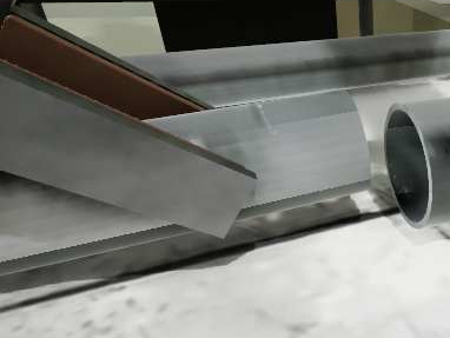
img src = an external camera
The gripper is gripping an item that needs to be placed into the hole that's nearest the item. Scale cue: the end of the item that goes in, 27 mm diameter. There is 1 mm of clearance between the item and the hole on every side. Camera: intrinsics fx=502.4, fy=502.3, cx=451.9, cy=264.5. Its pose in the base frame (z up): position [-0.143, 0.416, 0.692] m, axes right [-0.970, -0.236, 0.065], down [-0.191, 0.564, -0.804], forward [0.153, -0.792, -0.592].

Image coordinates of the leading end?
(354, 141)
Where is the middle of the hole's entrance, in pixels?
(407, 167)
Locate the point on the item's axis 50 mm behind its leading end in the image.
(148, 180)
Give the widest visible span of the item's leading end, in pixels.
104 px
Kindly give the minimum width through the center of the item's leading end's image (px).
23 px
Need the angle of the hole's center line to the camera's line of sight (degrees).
70°
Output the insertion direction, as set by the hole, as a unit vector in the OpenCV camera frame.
[0.89, -0.24, 0.39]
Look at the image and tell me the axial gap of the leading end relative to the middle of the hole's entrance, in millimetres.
9.9 mm
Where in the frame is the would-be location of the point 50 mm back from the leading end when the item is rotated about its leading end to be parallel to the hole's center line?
(144, 172)
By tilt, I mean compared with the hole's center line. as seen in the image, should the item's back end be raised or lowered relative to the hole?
it should be raised.
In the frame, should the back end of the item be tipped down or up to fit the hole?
up
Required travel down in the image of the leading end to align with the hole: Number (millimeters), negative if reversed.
+8.8
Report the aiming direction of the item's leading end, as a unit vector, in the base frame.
[-0.77, -0.64, 0.07]
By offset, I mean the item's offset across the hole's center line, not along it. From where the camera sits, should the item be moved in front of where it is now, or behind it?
in front
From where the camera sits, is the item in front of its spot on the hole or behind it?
behind
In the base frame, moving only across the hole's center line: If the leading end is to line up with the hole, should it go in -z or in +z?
-z
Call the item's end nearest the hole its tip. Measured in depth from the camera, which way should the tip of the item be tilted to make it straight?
Away from the camera
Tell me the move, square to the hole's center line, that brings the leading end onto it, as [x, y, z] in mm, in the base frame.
[-8.5, 9.9, -3.4]
